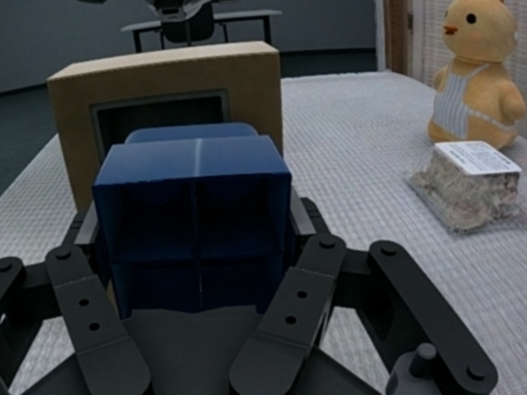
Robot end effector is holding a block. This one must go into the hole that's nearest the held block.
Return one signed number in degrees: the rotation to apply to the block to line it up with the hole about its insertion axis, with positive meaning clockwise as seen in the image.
-2.4

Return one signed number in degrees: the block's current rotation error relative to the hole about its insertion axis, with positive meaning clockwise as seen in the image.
2.4

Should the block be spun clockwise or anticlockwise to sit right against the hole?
anticlockwise

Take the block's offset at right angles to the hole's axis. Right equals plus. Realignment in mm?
-15 mm

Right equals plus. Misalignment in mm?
15 mm

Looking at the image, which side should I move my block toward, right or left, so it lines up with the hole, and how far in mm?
Left, 15 mm
